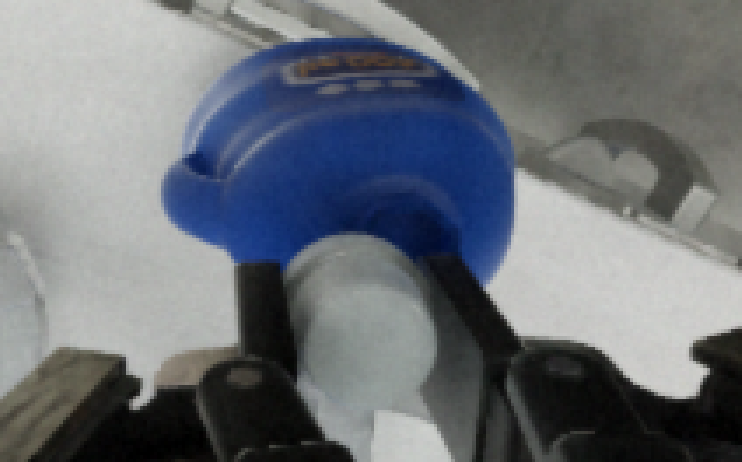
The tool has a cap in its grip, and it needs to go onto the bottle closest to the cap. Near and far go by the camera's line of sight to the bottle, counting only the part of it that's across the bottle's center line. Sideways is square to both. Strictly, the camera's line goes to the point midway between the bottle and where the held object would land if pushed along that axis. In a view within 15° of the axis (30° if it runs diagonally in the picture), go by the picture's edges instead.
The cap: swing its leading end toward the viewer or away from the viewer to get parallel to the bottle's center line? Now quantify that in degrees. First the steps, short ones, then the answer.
If it were straight, the cap would be seen about 22° from end-on
It's seen about 16° from end-on
Its rear end leans 22 - 16 = 6° toward the viewer, so its leading end points away from the viewer
Answer: toward, 6 degrees

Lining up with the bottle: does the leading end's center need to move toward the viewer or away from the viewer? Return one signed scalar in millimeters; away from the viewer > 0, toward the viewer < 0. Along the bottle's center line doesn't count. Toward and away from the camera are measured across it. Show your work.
Leading end at (348, 307), bottle at (405, 257)
Gap along the axis ≈ 9.0 mm
Pushed straight on, it lands at (341, 289)
Its miss has a component of 0.2 px away from the viewer
Scale that way ≈ 5.47 px/mm
Offset = 0.2 / 5.47 = 0.0 mm
Answer: 0.0

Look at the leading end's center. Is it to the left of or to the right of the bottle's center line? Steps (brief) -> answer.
Leading end at (348, 307), bottle at (405, 257)
Gap along the axis ≈ 9.0 mm
Pushed straight on, it lands at (341, 289)
Its miss has a component of 71.6 px to the left
Scale that way ≈ 5.99 px/mm
Offset = 71.6 / 5.99 = 12.0 mm
Answer: left
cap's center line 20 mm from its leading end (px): (366, 341)
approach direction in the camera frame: [0.05, -0.36, 0.93]
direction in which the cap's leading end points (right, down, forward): [0.06, -0.26, 0.96]
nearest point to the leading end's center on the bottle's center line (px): (416, 274)
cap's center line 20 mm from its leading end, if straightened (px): (366, 355)
